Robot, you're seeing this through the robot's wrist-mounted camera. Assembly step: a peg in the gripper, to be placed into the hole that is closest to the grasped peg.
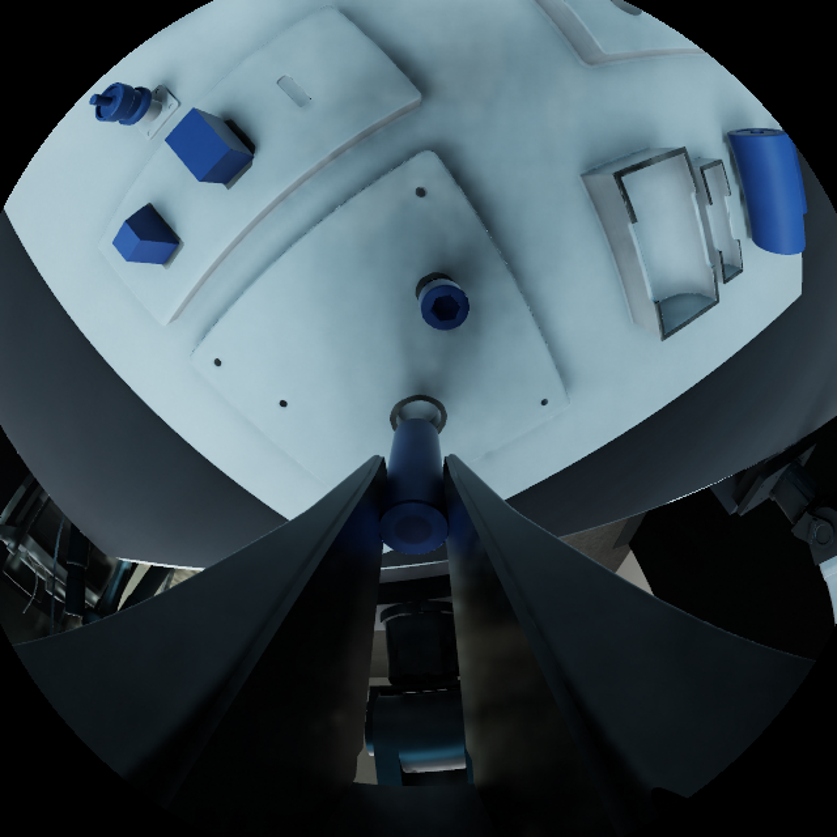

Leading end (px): [416, 438]
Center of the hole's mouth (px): [419, 419]
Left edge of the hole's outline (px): [396, 422]
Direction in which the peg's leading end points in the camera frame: [0.00, -0.34, 0.94]
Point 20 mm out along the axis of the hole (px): [423, 454]
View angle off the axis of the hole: 36°
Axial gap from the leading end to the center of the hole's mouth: 11.9 mm
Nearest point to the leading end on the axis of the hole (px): [421, 439]
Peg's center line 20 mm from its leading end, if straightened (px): [420, 480]
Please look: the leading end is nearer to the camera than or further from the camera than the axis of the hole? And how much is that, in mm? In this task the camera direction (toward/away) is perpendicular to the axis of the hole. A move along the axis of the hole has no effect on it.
0.4 mm nearer
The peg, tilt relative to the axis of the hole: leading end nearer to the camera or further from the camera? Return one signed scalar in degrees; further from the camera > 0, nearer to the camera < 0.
16
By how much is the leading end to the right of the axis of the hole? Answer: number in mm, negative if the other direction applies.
-1.9
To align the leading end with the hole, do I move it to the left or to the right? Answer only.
Right
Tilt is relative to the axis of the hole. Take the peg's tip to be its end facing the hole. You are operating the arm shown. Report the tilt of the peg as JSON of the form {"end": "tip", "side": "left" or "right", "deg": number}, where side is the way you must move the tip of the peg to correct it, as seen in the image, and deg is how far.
{"end": "tip", "side": "left", "deg": 3}
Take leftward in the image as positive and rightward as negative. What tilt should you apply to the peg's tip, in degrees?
3°
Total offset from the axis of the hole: 1.9 mm
